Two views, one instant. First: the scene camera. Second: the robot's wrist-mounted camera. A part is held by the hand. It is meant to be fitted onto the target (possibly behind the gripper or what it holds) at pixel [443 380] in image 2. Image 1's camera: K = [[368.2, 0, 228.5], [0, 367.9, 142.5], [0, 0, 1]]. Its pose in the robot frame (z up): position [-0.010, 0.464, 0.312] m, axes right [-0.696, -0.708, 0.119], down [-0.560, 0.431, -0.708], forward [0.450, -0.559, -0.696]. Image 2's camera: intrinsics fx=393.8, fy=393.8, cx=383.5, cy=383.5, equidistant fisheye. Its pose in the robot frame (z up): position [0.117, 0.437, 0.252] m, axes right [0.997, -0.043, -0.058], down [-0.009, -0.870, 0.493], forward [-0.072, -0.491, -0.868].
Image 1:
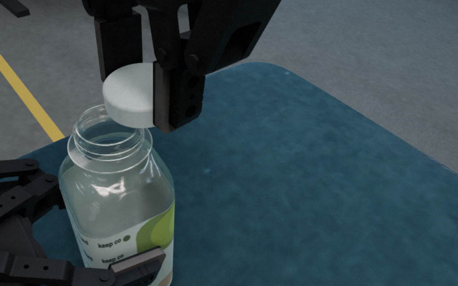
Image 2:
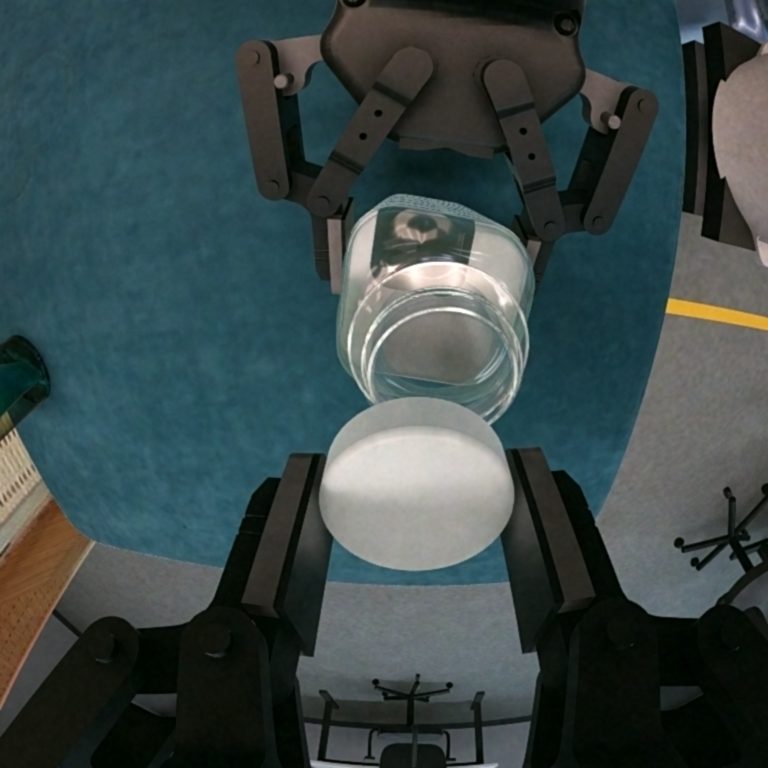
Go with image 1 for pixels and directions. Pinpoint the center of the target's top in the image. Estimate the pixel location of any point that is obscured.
(108, 123)

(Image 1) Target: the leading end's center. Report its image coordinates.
(144, 102)

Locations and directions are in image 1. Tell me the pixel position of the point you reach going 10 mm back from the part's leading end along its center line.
(142, 86)

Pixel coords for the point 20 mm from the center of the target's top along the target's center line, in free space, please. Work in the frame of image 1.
(103, 91)

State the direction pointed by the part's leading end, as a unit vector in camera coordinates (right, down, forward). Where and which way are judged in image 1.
[-0.07, 0.68, 0.73]

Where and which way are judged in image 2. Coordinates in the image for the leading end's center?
(416, 476)

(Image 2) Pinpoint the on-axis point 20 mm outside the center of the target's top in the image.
(452, 439)

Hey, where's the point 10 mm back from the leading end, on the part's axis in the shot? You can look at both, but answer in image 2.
(416, 507)

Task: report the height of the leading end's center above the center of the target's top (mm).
9 mm

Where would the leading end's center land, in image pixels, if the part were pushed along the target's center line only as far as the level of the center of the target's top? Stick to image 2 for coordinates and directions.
(416, 450)

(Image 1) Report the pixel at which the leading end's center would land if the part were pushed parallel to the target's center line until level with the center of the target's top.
(145, 114)

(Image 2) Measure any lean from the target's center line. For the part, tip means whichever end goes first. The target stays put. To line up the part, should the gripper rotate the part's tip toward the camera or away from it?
Rotate the tip 3.7° toward the camera.

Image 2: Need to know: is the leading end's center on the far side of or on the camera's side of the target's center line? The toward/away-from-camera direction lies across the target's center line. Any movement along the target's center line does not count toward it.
Far side

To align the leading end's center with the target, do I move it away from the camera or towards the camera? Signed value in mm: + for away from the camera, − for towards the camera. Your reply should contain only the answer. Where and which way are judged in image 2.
-18

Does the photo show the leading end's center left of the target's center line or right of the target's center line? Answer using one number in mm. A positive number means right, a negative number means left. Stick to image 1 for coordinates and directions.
19
